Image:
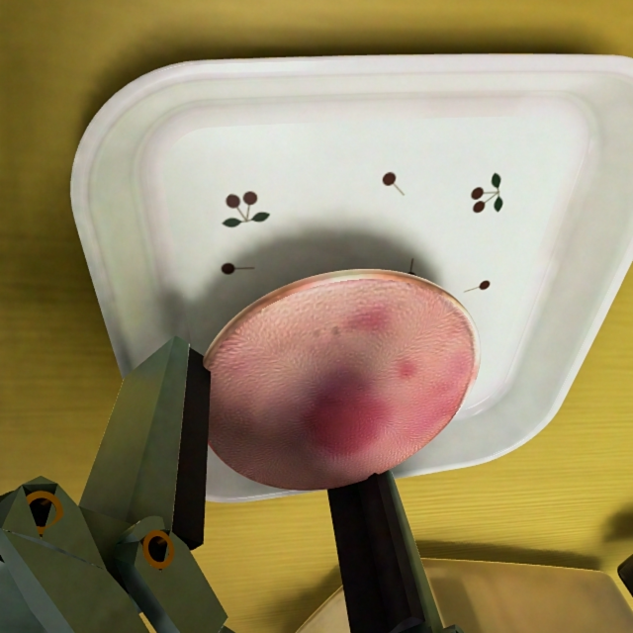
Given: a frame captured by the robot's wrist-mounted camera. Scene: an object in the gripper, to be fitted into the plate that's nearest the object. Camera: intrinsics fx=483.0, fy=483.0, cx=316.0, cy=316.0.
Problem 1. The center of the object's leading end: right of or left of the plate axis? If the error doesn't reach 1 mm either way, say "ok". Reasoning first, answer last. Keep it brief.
Leading end at (341,391), plate at (383,338)
Gap along the axis ≈ 7.1 mm
Pushed straight in, it lands at (336,375)
Its miss has a component of 57.7 px left
Scale that way ≈ 3.25 px/mm
Offset = 57.7 / 3.25 = 17.8 mm
Answer: Left
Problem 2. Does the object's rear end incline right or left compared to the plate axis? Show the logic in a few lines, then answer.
Leading end at (341,391)
10 mm back along its center line: (350,416)
If it were straight, that would be at (349,417)
The difference has a component of 1.1 px right
At about 3.49 px/mm, that's 1.1 / 3.49 = 0.3 mm
Its rear end leans asin(0.3 / 10) = 2° that way, so its leading end points left
Answer: Right
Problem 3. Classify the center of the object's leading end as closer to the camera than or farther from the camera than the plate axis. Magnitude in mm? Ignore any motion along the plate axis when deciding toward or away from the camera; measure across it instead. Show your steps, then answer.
Leading end at (341,391), plate at (383,338)
Gap along the axis ≈ 7.1 mm
Pushed straight in, it lands at (336,375)
Its miss has a component of 18.0 px farther from the camera
Scale that way ≈ 2.3 px/mm
Offset = 18.0 / 2.3 = 7.8 mm
Answer: Farther, 7.8 mm
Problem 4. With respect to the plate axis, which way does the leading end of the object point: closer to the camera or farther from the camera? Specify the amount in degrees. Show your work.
If it were straight, the object would be seen about 48° from end-on
It's seen about 47° from end-on
Its rear end leans 48 - 47 = 1° closer to the camera, so its leading end points farther from the camera
Answer: Farther, 1°
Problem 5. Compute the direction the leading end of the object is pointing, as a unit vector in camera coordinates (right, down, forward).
[-0.21, -0.58, 0.79]
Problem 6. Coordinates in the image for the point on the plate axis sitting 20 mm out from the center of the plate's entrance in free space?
(405,385)
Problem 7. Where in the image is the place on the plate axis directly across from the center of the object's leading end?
(390,353)
